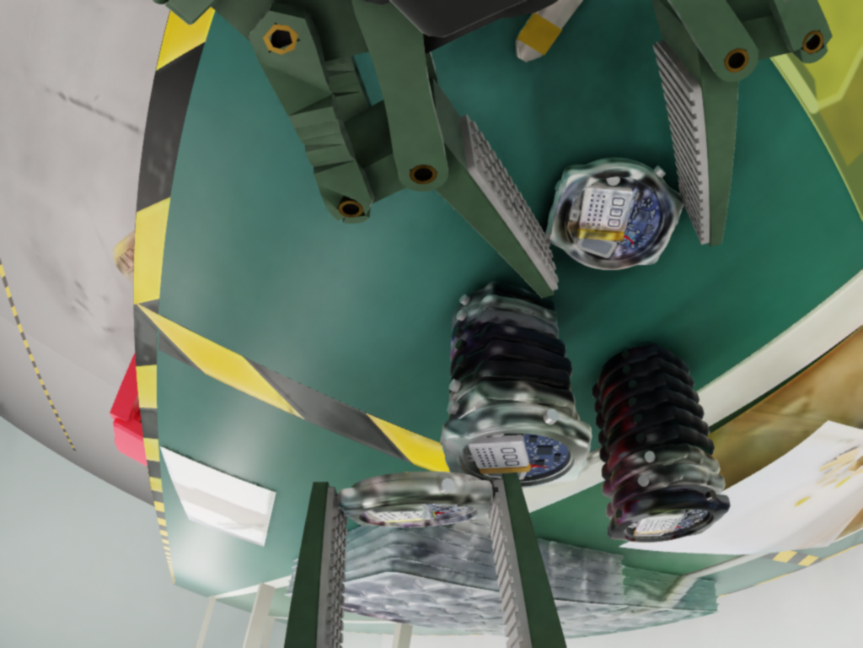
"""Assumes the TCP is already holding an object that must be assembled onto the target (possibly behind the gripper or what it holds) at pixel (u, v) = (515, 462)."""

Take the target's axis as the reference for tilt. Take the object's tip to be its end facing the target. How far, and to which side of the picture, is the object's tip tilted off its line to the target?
11° to the left
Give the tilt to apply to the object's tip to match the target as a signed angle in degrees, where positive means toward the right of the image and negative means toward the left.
+11°
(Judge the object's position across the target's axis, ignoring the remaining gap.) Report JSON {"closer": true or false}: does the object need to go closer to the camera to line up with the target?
{"closer": true}
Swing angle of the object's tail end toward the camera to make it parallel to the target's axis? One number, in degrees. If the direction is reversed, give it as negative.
+9
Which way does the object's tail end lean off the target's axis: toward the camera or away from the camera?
away
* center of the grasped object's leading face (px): [417, 488]
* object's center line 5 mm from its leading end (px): [417, 503]
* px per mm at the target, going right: 3.1
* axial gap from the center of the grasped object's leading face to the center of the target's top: 9 mm
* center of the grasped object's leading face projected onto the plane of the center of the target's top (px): [421, 462]
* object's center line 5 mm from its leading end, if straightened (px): [414, 502]
